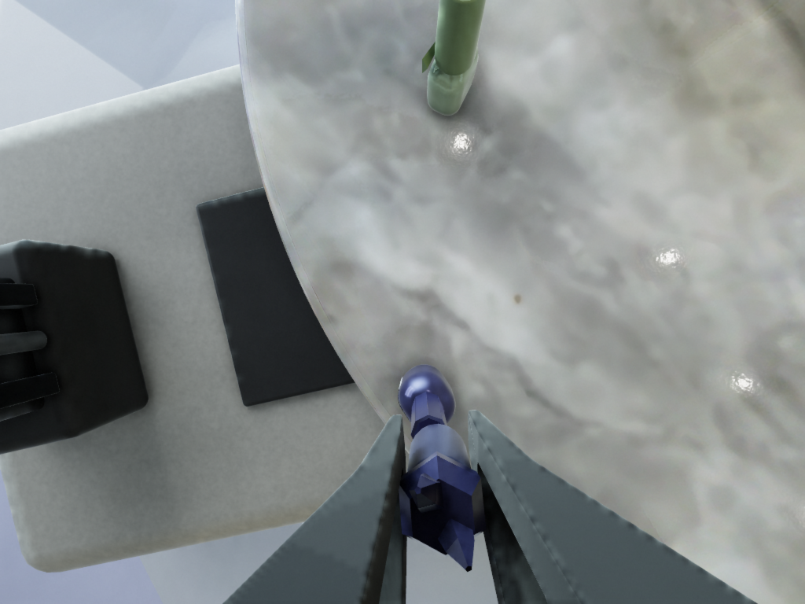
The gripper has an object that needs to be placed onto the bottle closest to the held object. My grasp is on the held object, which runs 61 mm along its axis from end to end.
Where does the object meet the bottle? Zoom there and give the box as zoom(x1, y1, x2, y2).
zoom(290, 350, 530, 590)
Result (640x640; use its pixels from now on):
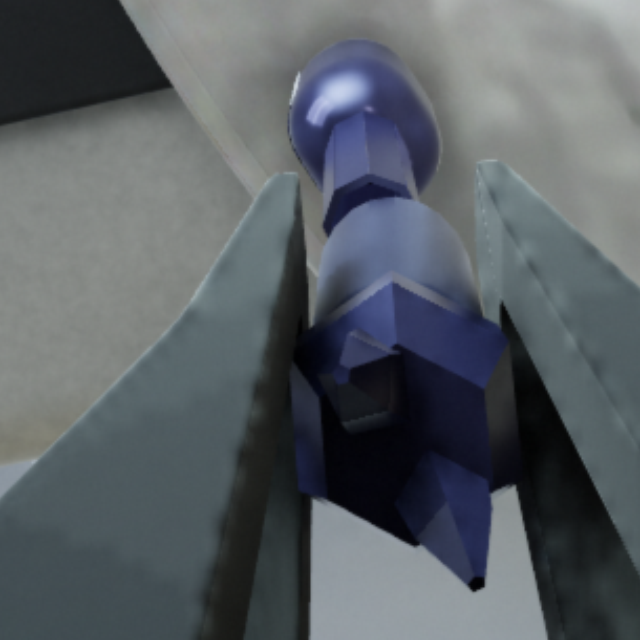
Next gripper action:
Swing the object's tail end 9 deg away from the camera, pivoting on its leading end. Move the object 2.6 mm left and 0.7 mm away from the camera. Then guide it straight on.
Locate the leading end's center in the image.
[394, 273]
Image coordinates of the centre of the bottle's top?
[372, 223]
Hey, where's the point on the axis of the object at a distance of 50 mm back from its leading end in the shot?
[404, 420]
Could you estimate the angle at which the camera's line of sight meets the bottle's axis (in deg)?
21 deg
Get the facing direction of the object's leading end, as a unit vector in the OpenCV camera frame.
[0.08, 0.14, 0.99]
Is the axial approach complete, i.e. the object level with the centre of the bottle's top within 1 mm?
no
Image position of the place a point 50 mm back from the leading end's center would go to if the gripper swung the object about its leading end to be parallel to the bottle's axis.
[420, 515]
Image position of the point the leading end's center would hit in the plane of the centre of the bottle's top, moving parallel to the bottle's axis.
[388, 217]
